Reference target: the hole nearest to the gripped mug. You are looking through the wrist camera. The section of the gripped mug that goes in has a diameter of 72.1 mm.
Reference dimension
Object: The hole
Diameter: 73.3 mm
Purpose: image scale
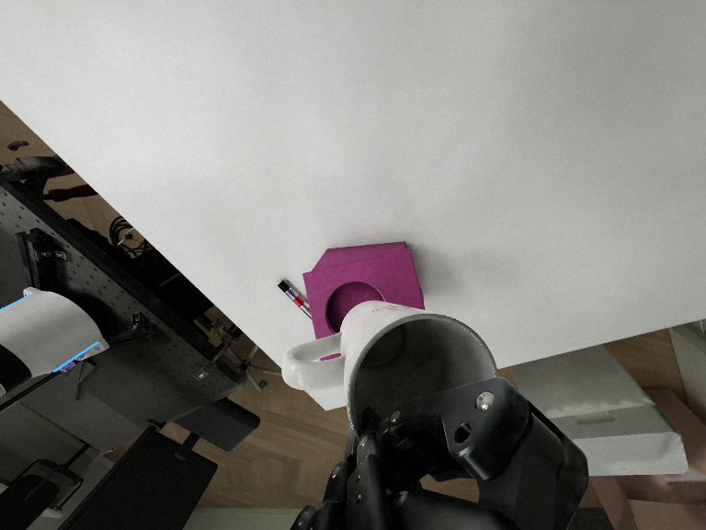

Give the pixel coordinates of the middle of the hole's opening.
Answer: (356, 312)
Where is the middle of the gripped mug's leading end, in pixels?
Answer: (373, 334)
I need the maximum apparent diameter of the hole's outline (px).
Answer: 64 px
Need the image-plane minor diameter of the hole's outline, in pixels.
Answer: 62 px
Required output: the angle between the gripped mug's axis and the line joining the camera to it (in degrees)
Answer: 19°
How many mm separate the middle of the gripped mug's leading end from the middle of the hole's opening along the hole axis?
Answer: Unclear when looking along the axis: about 27 to 58 mm. A side view would settle it.
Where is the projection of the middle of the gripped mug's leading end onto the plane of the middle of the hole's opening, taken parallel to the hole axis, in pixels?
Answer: (371, 329)
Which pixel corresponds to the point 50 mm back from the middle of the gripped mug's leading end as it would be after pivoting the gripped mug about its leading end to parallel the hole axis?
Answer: (377, 346)
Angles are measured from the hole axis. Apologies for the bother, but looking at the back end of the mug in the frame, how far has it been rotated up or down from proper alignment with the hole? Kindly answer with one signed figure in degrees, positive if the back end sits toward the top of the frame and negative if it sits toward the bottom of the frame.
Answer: -3°
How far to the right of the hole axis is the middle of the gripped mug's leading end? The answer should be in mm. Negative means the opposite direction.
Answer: 17.7
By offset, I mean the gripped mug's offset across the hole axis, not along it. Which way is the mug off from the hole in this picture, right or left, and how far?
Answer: Right, 17.7 mm
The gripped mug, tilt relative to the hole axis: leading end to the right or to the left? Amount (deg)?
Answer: left, 9°
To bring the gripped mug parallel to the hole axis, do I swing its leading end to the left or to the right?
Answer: right
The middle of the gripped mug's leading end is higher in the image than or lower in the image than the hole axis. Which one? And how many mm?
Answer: lower, 18.9 mm
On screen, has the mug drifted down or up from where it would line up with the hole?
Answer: Down
